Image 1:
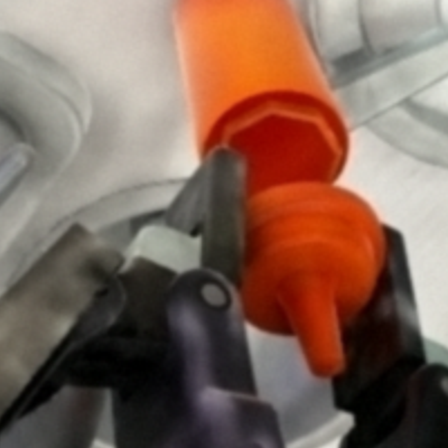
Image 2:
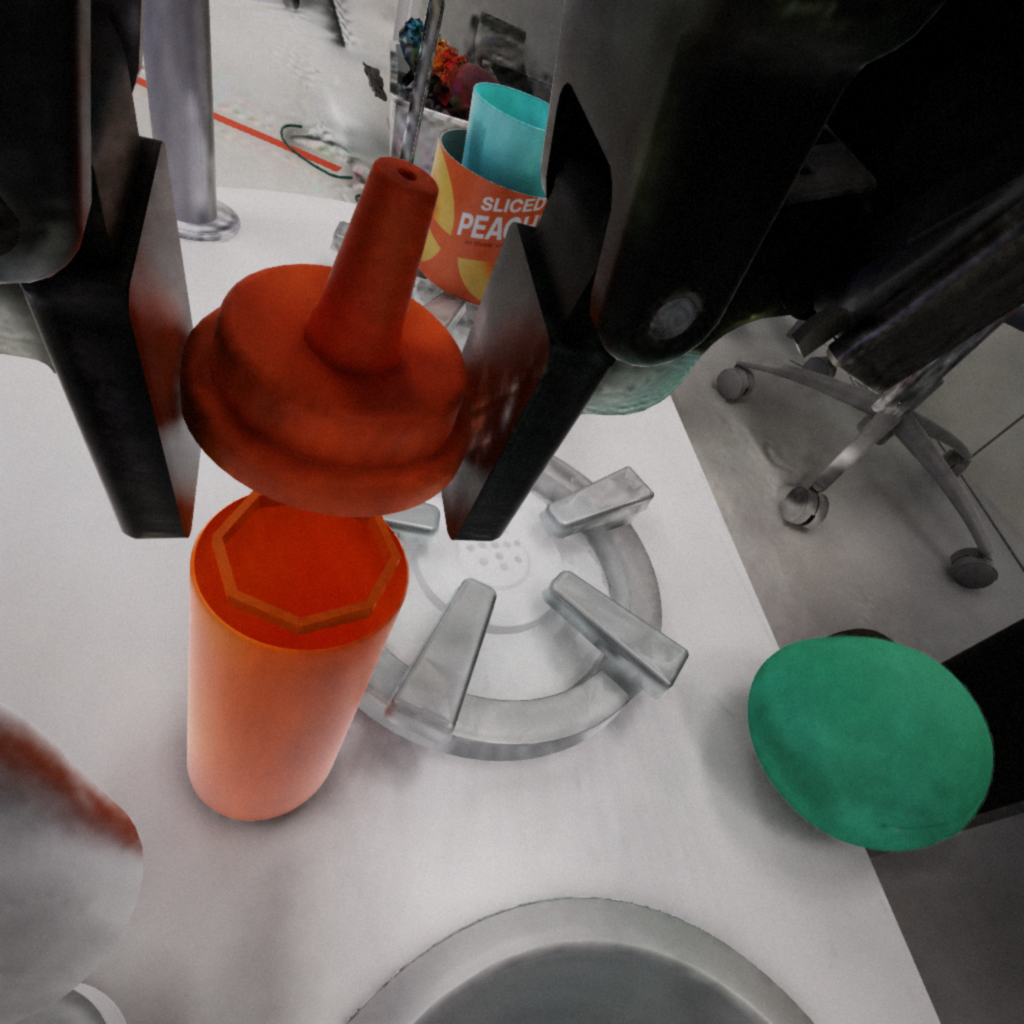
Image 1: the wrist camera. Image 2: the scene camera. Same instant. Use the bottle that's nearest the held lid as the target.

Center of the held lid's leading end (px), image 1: (296, 247)
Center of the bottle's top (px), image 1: (278, 163)
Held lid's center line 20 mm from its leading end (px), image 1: (309, 321)
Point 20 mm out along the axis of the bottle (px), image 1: (288, 216)
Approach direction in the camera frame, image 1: [-0.10, -0.60, 0.79]
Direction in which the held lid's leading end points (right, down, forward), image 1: [-0.11, -0.66, 0.74]
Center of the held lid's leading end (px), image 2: (335, 410)
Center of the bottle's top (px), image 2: (311, 545)
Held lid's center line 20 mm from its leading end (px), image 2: (366, 274)
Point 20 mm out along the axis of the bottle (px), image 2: (322, 462)
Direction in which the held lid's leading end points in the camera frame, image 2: [-0.38, 0.58, 0.72]
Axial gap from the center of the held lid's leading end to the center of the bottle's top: 29.9 mm
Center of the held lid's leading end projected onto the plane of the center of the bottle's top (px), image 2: (316, 546)
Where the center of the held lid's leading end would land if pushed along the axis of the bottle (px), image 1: (281, 165)
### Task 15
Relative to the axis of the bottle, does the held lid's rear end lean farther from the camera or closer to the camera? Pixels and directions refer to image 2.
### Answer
Closer
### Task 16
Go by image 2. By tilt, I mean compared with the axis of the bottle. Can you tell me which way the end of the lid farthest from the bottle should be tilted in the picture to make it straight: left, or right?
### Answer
Left
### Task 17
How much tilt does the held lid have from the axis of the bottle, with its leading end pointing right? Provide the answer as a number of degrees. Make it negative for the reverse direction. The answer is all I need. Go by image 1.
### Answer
0
